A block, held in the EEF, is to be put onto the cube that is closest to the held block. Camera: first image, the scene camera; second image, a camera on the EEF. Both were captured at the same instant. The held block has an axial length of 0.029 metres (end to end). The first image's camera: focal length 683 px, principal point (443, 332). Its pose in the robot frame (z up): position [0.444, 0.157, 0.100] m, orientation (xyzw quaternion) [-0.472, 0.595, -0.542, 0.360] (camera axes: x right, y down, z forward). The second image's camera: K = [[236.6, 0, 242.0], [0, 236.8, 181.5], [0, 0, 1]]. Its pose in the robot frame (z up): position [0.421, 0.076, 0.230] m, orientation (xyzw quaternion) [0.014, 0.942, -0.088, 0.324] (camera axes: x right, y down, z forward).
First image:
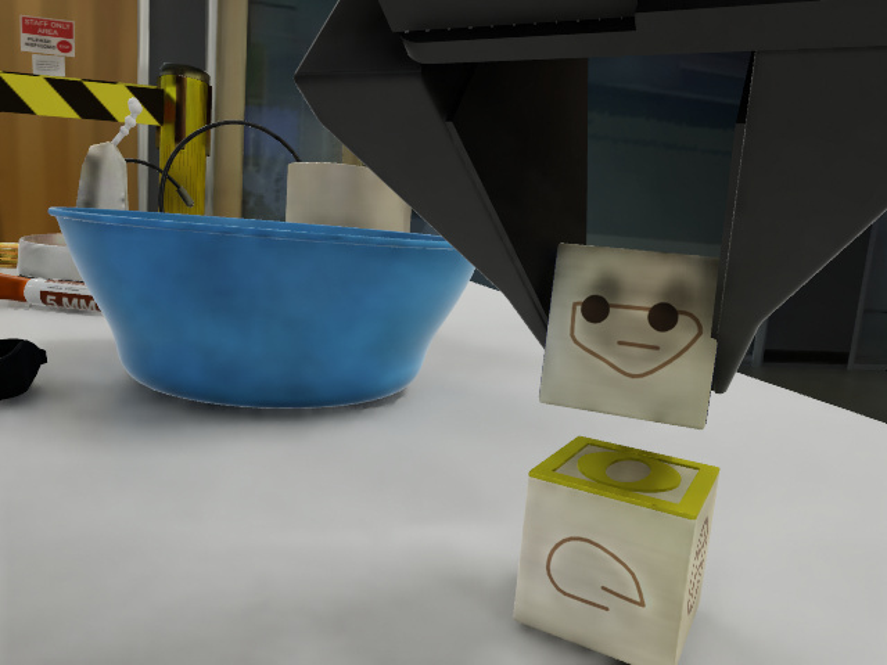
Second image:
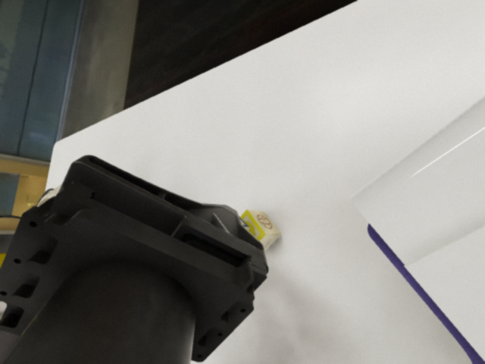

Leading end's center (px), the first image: (624, 404)
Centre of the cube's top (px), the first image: (628, 469)
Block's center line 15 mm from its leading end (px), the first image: (634, 328)
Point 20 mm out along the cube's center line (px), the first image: (642, 365)
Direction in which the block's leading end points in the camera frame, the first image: [-0.11, 0.99, 0.09]
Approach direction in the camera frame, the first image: [-0.08, 0.98, 0.15]
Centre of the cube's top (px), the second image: (245, 232)
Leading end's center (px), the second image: (232, 230)
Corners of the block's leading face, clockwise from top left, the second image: (231, 207), (250, 227), (233, 254), (215, 232)
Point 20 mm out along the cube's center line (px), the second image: (230, 232)
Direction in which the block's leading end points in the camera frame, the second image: [0.65, 0.19, 0.74]
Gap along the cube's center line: 11 mm
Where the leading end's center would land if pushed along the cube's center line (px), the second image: (239, 230)
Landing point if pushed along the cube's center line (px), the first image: (617, 457)

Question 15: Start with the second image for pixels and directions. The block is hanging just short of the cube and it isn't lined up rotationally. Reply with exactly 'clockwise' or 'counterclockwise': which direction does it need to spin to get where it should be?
clockwise

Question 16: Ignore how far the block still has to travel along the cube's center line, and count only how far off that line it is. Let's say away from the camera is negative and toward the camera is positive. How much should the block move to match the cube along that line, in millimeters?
+6 mm

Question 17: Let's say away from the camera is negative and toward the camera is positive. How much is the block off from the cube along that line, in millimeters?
-6 mm

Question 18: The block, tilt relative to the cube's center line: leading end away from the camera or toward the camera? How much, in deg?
3° toward

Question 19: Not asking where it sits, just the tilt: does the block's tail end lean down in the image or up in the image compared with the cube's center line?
Up

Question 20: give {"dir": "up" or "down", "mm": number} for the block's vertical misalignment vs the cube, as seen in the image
{"dir": "up", "mm": 2}

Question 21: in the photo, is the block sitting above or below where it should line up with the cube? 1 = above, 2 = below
1
